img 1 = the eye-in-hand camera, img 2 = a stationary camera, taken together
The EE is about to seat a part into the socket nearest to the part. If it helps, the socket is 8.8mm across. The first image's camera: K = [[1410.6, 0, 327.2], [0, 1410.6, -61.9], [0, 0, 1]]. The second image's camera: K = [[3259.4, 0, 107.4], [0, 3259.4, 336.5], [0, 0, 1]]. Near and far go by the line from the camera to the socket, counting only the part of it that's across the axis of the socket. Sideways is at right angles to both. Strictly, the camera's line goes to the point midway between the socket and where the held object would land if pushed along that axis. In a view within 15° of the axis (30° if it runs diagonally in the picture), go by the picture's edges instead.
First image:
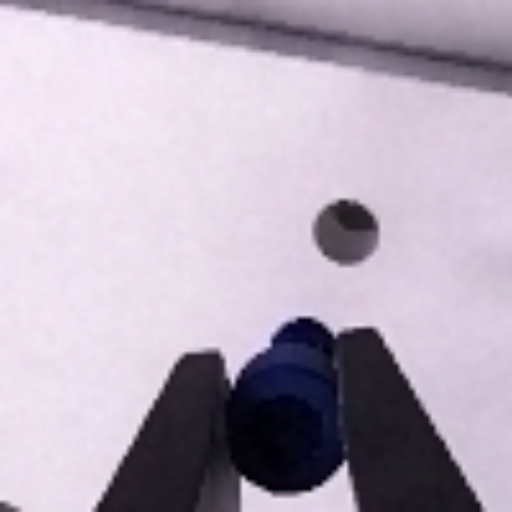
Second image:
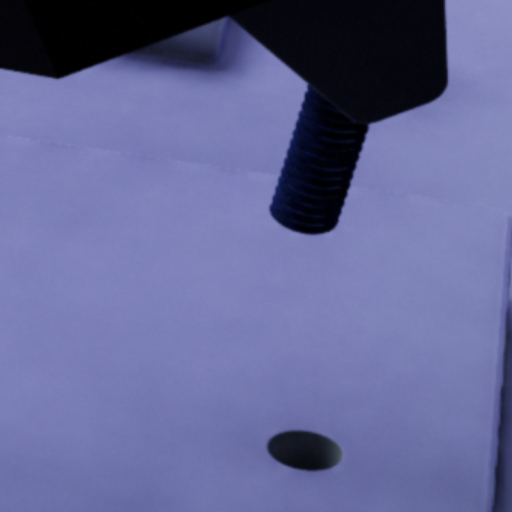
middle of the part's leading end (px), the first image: (304,351)
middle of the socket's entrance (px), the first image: (346,232)
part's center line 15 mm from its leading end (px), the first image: (295,389)
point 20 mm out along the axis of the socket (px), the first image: (325,284)
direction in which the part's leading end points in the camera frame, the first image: [0.04, 0.02, 1.00]
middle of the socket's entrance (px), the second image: (305,449)
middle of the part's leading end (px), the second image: (303,216)
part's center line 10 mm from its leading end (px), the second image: (326,145)
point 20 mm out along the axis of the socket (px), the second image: (326,305)
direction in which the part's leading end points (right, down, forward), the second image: [-0.23, 0.80, 0.56]
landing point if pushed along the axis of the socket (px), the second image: (272,443)
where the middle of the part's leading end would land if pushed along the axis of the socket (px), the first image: (340,260)

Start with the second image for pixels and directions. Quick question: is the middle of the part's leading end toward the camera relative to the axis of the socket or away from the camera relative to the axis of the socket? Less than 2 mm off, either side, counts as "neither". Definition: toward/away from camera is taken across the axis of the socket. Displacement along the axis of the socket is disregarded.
neither

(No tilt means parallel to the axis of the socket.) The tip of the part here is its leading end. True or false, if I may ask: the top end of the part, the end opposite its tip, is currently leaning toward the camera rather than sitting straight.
True

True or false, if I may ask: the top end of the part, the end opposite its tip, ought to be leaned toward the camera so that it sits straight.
False

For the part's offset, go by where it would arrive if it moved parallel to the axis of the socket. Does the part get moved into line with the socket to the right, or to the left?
right

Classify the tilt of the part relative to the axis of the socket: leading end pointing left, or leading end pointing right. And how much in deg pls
8° left

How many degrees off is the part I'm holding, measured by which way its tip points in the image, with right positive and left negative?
-8°
